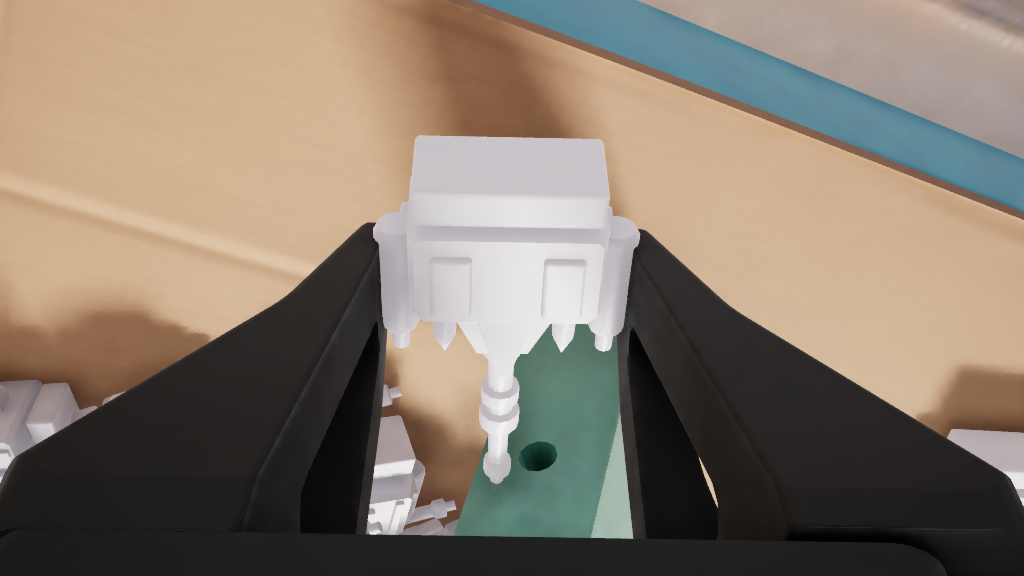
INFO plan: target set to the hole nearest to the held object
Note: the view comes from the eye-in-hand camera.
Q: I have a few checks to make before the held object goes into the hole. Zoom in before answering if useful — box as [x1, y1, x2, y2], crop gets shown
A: [370, 350, 590, 570]
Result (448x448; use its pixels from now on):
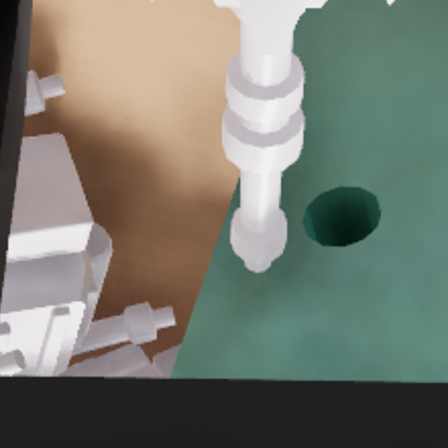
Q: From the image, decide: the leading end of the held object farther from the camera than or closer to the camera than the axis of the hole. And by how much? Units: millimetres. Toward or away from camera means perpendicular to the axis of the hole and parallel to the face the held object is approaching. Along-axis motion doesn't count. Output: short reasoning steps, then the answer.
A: Leading end at (257, 261), hole at (342, 216)
Gap along the axis ≈ 3.1 mm
Pushed straight in, it lands at (265, 286)
Its miss has a component of 45.5 px closer to the camera
Scale that way ≈ 8.98 px/mm
Offset = 45.5 / 8.98 = 5.1 mm
So: closer, 5.1 mm
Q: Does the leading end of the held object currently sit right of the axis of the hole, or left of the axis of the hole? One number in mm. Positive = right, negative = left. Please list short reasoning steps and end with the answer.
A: Leading end at (257, 261), hole at (342, 216)
Gap along the axis ≈ 3.1 mm
Pushed straight in, it lands at (265, 286)
Its miss has a component of 93.3 px left
Scale that way ≈ 12.14 px/mm
Offset = 93.3 / 12.14 = 7.7 mm
So: -7.7
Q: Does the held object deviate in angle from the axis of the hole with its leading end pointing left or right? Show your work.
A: Leading end at (257, 261)
20 mm back along its center line: (264, 94)
If it were straight, that would be at (202, 86)
The difference has a component of 56.9 px right
At about 13.34 px/mm, that's 56.9 / 13.34 = 4.3 mm
Its rear end leans asin(4.3 / 20) = 12° that way, so its leading end points left
So: left
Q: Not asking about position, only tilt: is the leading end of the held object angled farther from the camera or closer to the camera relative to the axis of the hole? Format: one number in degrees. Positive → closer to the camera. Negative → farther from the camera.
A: -6
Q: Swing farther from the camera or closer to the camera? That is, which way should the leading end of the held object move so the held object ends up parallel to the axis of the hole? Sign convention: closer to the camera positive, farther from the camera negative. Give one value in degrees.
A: 6
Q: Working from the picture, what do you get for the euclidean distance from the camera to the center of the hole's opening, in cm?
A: 19.3 cm
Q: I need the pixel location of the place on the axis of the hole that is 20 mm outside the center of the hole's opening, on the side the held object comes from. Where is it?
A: (294, 43)
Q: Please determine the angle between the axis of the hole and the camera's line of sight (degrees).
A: 44 deg
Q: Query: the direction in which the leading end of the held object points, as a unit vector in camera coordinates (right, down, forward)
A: [-0.03, 0.74, 0.67]
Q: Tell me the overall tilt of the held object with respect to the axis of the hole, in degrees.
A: 14 deg
